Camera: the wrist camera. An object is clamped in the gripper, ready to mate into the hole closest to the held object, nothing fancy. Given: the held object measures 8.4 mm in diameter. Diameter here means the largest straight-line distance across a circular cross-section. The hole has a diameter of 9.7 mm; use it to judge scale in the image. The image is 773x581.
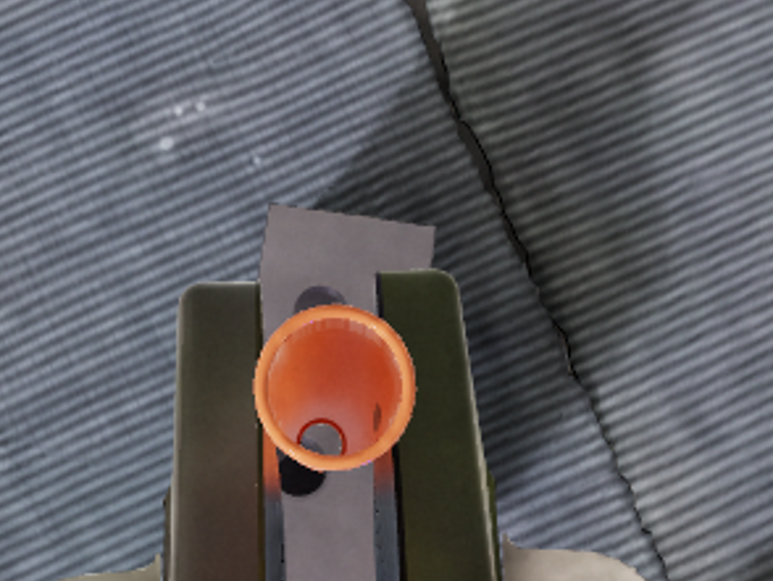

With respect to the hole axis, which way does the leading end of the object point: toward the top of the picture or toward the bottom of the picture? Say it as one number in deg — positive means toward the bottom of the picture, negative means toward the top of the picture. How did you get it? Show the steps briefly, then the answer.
Leading end at [321, 444]
50 mm back along its center line: [322, 440]
If it were straight, that would be at [324, 402]
The difference has a component of 37.7 px toward the bottom of the picture
At about 7.23 px/mm, that's 37.7 / 7.23 = 5.2 mm
Its rear end leans asin(5.2 / 50) = 6° that way, so its leading end points toward the top of the picture
Answer: -6
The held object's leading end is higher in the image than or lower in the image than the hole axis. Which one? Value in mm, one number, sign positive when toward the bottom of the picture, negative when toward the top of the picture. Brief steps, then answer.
Leading end at [321, 444], hole at [298, 466]
Gap along the axis ≈ 7.9 mm
Pushed straight in, it lands at [320, 450]
Its miss has a component of 16.1 px toward the top of the picture
Scale that way ≈ 6.08 px/mm
Offset = 16.1 / 6.08 = 2.6 mm
Answer: -2.6
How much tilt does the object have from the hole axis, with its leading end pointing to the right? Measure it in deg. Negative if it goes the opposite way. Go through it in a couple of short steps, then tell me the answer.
Leading end at [321, 444]
50 mm back along its center line: [322, 440]
If it were straight, that would be at [324, 402]
The difference has a component of 2.3 px to the left
At about 7.08 px/mm, that's 2.3 / 7.08 = 0.3 mm
Its rear end leans asin(0.3 / 50) = 0° that way
Answer: 0
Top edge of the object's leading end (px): [321, 418]
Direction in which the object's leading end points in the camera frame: [-0.01, 0.26, 0.96]
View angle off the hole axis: 6°
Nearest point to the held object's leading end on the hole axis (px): [298, 461]
